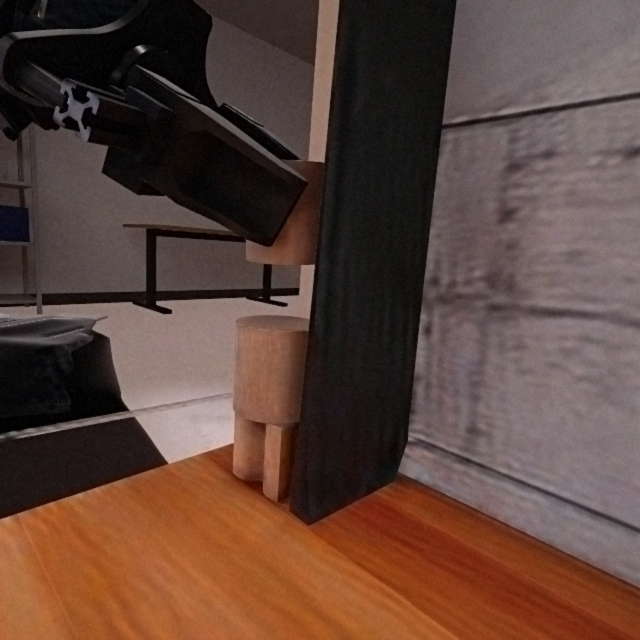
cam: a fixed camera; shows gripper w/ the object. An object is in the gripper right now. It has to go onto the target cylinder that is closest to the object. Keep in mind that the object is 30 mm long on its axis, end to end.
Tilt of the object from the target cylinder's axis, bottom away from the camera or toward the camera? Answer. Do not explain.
away
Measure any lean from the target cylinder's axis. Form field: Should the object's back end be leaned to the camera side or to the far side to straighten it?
The back end should be leaned 5° to the far side.
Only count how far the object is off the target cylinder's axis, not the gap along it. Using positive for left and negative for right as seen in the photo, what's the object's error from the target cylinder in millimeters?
-2 mm
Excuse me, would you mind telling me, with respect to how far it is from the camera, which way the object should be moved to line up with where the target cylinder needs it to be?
Nearer the camera
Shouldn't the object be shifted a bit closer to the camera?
Yes
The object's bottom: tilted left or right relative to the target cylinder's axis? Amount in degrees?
3° right
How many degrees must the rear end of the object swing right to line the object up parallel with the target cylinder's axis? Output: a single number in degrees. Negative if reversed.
3
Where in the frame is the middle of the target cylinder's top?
(280, 322)
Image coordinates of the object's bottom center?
(289, 259)
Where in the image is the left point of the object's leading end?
(246, 258)
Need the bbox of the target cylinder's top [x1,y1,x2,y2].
[235, 314, 323, 330]
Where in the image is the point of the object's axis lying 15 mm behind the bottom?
(289, 213)
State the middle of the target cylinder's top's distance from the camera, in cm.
14.3 cm
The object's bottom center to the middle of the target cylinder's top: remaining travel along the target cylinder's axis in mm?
21 mm
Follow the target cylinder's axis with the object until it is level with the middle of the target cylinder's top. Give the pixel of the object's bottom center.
(286, 320)
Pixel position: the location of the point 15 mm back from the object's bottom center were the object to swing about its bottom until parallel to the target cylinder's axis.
(292, 213)
